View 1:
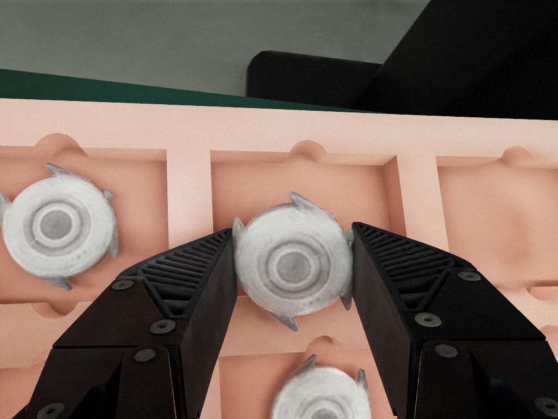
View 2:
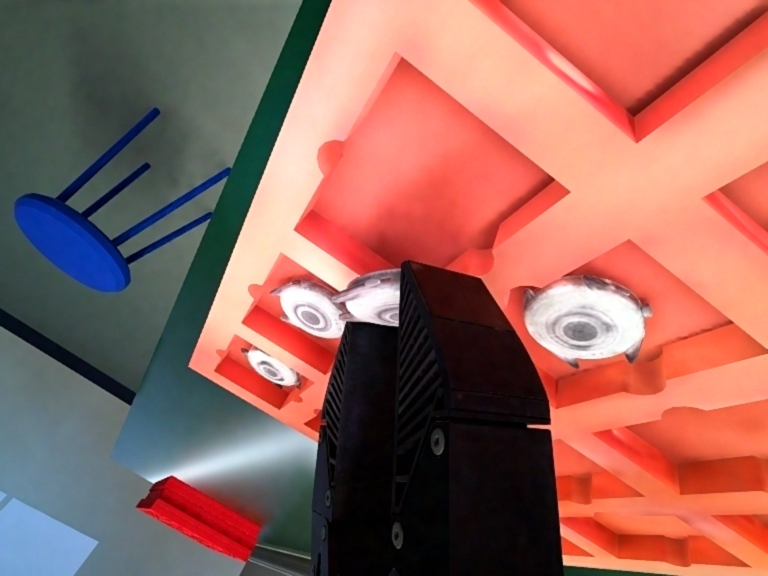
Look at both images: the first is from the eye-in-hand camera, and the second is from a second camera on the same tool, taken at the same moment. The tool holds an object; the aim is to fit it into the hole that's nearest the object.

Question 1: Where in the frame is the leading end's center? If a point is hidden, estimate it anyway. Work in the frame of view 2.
(407, 288)

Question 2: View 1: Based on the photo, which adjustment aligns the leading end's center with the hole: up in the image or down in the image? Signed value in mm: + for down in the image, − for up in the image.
-15.8

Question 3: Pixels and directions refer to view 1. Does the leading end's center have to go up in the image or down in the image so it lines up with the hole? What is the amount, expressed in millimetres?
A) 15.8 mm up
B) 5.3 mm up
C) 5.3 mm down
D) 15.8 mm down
A

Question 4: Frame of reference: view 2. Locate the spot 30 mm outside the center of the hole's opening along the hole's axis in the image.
(371, 271)

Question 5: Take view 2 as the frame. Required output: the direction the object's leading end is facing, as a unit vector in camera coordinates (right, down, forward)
[0.03, -0.94, 0.35]

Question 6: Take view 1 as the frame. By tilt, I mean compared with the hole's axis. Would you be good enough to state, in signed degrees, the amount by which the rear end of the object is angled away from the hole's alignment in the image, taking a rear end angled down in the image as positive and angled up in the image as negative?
+28°

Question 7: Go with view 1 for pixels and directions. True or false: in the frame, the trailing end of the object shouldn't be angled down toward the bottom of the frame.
True

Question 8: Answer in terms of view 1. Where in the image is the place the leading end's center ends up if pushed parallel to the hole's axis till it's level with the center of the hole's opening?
(285, 259)

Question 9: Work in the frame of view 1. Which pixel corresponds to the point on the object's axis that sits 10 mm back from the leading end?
(293, 267)

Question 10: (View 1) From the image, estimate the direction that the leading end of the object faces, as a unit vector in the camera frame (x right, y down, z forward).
[0.02, -0.29, 0.96]

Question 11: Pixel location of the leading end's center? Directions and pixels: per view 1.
(293, 255)

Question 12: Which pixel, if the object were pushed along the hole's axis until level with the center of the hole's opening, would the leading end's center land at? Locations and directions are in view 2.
(421, 258)

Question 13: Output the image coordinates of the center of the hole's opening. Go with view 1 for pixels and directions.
(312, 221)

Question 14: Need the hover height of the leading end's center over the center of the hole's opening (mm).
16.6 mm

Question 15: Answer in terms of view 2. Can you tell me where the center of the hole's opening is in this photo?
(405, 214)

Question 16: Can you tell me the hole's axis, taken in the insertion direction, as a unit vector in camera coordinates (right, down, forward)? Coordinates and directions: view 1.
[-0.15, 0.19, 0.97]

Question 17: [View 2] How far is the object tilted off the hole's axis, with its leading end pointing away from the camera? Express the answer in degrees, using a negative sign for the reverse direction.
-17

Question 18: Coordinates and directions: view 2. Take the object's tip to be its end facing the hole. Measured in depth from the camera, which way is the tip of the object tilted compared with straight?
Toward the camera
